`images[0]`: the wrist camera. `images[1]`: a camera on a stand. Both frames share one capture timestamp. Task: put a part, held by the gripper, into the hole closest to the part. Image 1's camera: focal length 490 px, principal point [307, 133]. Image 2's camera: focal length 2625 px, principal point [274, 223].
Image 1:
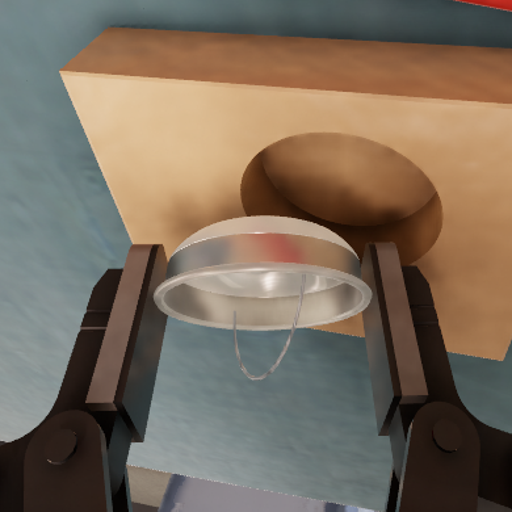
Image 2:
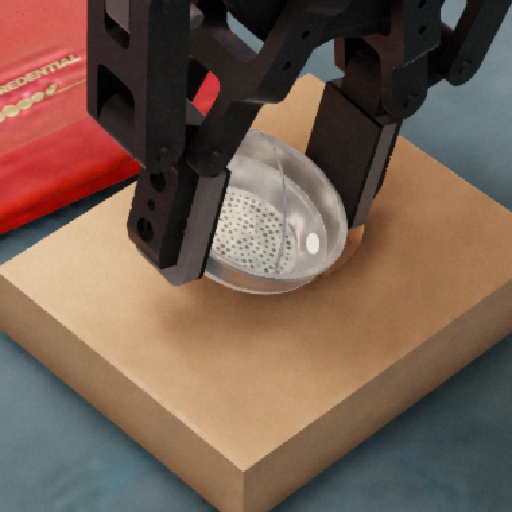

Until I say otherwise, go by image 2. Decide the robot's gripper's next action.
Swing the part's tail end 21° left and 4° to the far side, pivoting on its leading end. Move the part 9 mm right and 16 mm to the far side. Then guide it straight in.
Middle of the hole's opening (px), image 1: [337, 212]
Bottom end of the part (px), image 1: [265, 244]
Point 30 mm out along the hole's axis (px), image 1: [315, 317]
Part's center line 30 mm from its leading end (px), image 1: [263, 373]
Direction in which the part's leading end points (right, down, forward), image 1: [-0.03, -0.83, 0.56]
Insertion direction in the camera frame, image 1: [0.21, -0.62, 0.76]
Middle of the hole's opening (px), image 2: [269, 220]
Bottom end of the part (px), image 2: [236, 236]
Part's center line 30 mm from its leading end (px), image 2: [279, 165]
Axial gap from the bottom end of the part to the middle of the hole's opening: 9 mm
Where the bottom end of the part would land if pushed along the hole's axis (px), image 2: [236, 260]
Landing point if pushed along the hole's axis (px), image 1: [274, 217]

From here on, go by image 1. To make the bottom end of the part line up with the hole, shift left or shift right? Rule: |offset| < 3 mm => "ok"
Right
